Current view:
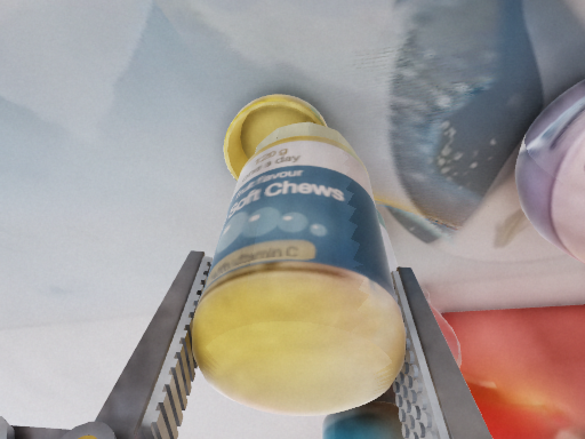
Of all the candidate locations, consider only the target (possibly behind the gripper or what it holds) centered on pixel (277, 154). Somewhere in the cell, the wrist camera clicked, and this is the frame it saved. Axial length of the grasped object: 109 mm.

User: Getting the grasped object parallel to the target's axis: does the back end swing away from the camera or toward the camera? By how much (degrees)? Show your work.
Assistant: Leading end at [304, 170]
50 mm back along its center line: [301, 238]
If it were straight, that would be at [302, 230]
The difference has a component of 7.9 px away from the camera
At about 1.97 px/mm, that's 7.9 / 1.97 = 4.0 mm
Its back end leans asin(4.0 / 50) = 5° that way, so its leading end points toward the camera
Answer: toward, 5 degrees
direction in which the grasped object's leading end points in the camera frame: [0.05, -0.65, 0.76]
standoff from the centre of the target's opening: 19.0 mm
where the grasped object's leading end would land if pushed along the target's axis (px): [304, 154]
